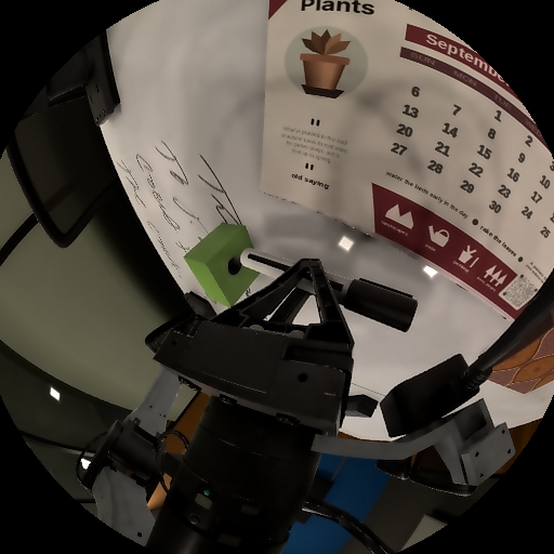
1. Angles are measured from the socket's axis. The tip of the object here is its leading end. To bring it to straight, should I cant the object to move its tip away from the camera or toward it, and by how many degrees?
Tip toward the camera, 7°

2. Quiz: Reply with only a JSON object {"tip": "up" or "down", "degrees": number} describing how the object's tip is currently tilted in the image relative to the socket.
{"tip": "up", "degrees": 4}

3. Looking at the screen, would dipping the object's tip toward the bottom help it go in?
Yes

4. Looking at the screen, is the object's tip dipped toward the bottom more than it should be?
No

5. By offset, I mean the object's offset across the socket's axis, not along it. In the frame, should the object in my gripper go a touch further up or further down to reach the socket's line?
down

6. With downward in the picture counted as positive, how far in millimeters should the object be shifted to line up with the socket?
+10 mm

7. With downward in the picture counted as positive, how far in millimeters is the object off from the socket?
-10 mm
